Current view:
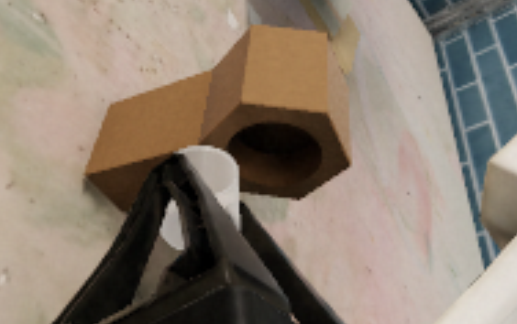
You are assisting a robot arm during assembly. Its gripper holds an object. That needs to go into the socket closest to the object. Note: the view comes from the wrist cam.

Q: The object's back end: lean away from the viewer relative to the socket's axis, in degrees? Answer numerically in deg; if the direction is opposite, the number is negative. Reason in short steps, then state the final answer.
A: Leading end at (201, 173)
10 mm back along its center line: (200, 194)
If it were straight, that would be at (196, 196)
The difference has a component of 1.8 px toward the viewer
At about 1.8 px/mm, that's 1.8 / 1.8 = 1.0 mm
Its back end leans asin(1.0 / 10) = 6° that way, so its leading end points away from the viewer
So: -6

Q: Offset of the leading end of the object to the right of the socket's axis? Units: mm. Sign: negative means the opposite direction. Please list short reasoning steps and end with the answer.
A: Leading end at (201, 173), socket at (273, 156)
Gap along the axis ≈ 2.2 mm
Pushed straight in, it lands at (202, 168)
Its miss has a component of 69.1 px to the left
Scale that way ≈ 2.98 px/mm
Offset = 69.1 / 2.98 = 23.2 mm
So: -23.2

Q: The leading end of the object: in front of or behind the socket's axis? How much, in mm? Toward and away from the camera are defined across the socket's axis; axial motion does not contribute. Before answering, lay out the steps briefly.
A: Leading end at (201, 173), socket at (273, 156)
Gap along the axis ≈ 2.2 mm
Pushed straight in, it lands at (202, 168)
Its miss has a component of 21.0 px away from the viewer
Scale that way ≈ 1.93 px/mm
Offset = 21.0 / 1.93 = 10.9 mm
So: behind, 10.9 mm

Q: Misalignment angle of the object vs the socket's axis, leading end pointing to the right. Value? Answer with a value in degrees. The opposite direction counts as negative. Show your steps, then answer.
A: Leading end at (201, 173)
10 mm back along its center line: (200, 194)
If it were straight, that would be at (196, 196)
The difference has a component of 3.6 px to the right
At about 3.01 px/mm, that's 3.6 / 3.01 = 1.2 mm
Its back end leans asin(1.2 / 10) = 7° that way, so its leading end points to the left
So: -7

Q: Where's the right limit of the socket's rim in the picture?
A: (321, 162)

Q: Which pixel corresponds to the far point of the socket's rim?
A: (267, 185)

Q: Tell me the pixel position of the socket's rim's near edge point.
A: (280, 122)

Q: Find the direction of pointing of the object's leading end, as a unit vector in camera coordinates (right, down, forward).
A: [0.02, -0.72, 0.70]

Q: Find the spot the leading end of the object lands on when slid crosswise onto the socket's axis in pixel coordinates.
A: (272, 161)
